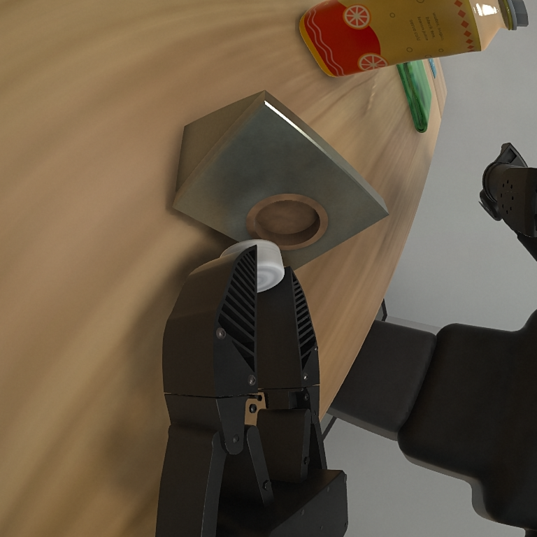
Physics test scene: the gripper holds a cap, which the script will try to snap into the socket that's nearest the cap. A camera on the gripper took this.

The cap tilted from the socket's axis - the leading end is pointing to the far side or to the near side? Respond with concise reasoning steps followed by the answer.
Leading end at (249, 257)
10 mm back along its center line: (253, 274)
If it were straight, that would be at (248, 274)
The difference has a component of 0.9 px to the far side
At about 1.12 px/mm, that's 0.9 / 1.12 = 0.8 mm
Its tail end leans asin(0.8 / 10) = 5° that way, so its leading end points to the near side
=> near side
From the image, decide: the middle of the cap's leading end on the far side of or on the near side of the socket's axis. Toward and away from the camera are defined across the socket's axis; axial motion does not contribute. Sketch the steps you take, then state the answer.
Leading end at (249, 257), socket at (287, 224)
Gap along the axis ≈ 8.3 mm
Pushed straight in, it lands at (250, 244)
Its miss has a component of 20.3 px to the far side
Scale that way ≈ 1.31 px/mm
Offset = 20.3 / 1.31 = 15.5 mm
=> far side
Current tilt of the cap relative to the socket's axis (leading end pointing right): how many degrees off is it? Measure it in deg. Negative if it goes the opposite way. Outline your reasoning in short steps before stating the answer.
Leading end at (249, 257)
10 mm back along its center line: (253, 274)
If it were straight, that would be at (248, 274)
The difference has a component of 4.5 px right
At about 2.05 px/mm, that's 4.5 / 2.05 = 2.2 mm
Its tail end leans asin(2.2 / 10) = 13° that way, so its leading end points left
=> -13
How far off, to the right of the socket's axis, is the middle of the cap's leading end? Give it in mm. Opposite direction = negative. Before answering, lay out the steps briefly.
Leading end at (249, 257), socket at (287, 224)
Gap along the axis ≈ 8.3 mm
Pushed straight in, it lands at (250, 244)
Its miss has a component of 36.6 px left
Scale that way ≈ 2.0 px/mm
Offset = 36.6 / 2.0 = 18.3 mm
=> -18.3
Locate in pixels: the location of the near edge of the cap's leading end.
(248, 239)
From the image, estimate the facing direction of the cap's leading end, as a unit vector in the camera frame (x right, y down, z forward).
[-0.22, -0.85, 0.48]
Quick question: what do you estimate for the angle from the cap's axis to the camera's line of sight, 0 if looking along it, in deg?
58 deg
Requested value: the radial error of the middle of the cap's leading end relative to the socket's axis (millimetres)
24.0 mm
